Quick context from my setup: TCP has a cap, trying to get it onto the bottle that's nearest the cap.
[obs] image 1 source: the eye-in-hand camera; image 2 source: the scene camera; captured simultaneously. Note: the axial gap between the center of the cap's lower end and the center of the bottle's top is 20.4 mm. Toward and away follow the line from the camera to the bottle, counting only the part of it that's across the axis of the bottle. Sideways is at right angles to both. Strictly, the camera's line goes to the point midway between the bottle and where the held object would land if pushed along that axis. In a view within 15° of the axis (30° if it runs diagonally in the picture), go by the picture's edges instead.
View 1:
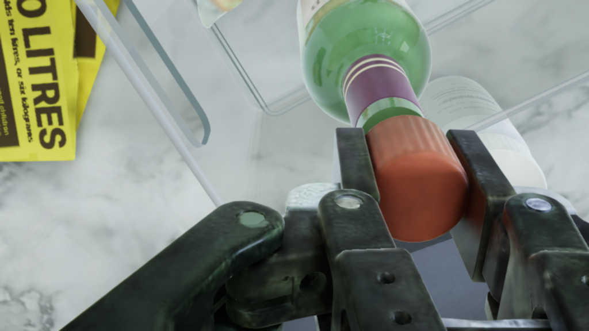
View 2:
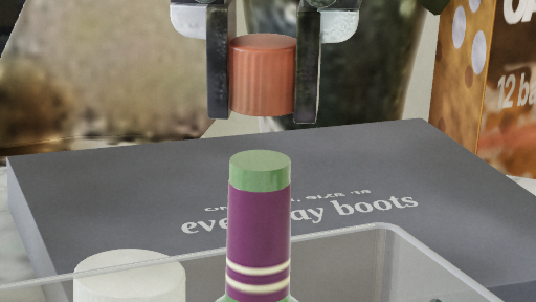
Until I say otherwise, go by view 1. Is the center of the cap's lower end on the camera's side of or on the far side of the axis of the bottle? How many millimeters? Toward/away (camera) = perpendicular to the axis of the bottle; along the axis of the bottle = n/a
camera's side, 4.2 mm
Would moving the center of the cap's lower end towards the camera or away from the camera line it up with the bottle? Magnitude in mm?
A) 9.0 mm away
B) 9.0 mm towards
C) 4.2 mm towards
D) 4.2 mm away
D
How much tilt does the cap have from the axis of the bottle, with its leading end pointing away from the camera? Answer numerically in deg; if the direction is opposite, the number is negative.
0
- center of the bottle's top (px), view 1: [394, 140]
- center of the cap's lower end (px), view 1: [403, 158]
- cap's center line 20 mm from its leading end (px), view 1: [417, 196]
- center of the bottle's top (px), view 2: [260, 159]
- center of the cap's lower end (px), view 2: [263, 106]
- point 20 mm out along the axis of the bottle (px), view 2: [261, 103]
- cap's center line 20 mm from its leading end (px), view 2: [264, 46]
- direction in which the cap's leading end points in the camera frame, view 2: [-0.02, 0.94, 0.34]
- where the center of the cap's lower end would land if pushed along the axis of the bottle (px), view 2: [262, 164]
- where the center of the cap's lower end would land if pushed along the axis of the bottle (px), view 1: [391, 127]
